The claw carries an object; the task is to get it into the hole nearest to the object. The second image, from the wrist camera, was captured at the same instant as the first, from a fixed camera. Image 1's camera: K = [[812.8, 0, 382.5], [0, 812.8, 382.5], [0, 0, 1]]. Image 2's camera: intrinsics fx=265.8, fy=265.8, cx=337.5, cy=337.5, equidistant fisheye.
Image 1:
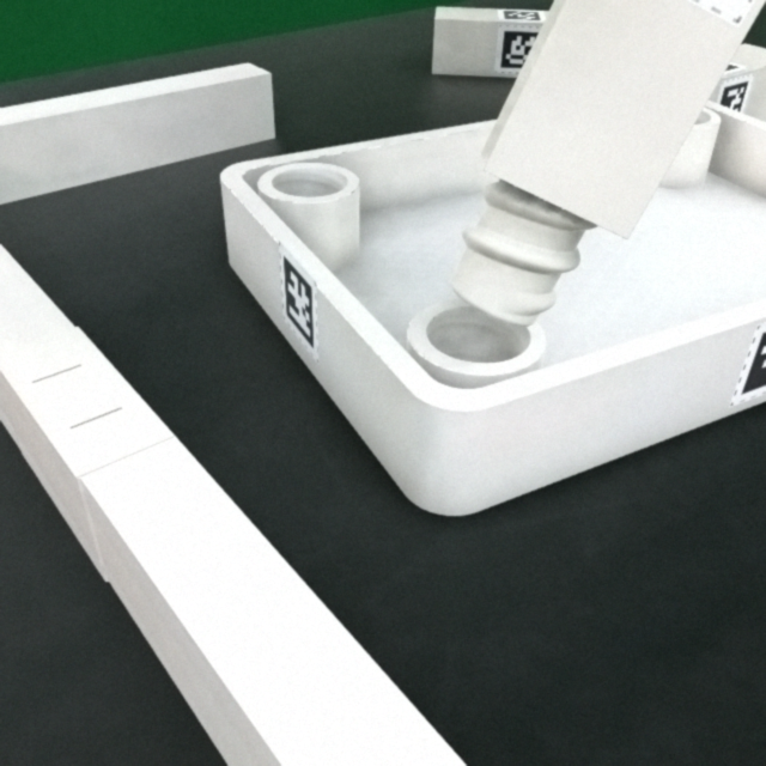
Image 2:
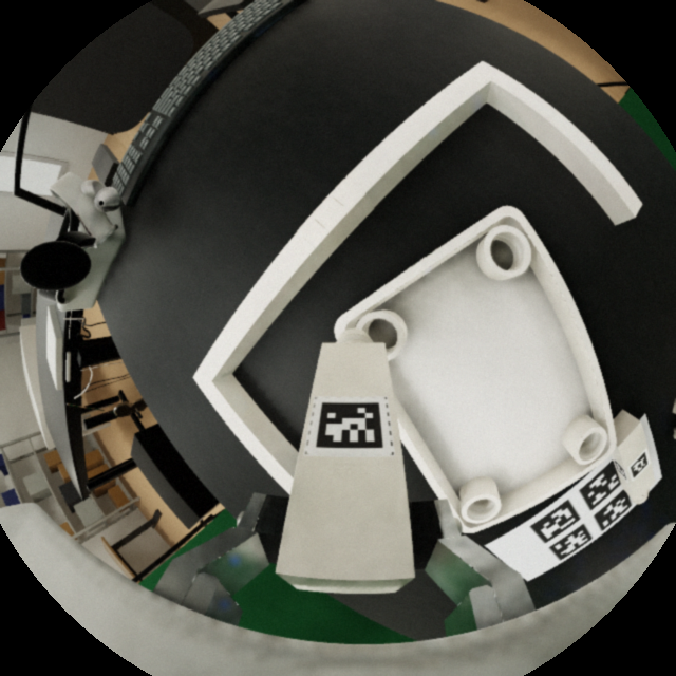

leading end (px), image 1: [490, 304]
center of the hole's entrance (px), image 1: [478, 333]
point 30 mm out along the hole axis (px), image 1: [490, 216]
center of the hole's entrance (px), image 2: [378, 337]
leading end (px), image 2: [354, 342]
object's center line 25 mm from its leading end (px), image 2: [353, 367]
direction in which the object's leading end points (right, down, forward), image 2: [0.06, -0.48, 0.87]
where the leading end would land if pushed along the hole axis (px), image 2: [360, 339]
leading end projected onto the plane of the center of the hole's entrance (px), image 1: [483, 363]
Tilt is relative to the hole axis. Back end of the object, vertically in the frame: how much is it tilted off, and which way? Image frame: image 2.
21°, down
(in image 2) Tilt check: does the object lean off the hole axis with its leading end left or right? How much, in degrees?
left, 14°
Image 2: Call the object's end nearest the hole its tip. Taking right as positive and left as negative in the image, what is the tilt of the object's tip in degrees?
-14°
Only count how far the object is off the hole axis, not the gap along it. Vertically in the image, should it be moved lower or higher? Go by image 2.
Higher
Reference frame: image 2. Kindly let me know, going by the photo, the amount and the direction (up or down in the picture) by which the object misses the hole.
Down, 1.5 mm
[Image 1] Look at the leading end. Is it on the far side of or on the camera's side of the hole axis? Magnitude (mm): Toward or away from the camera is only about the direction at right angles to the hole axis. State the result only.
camera's side, 12.0 mm
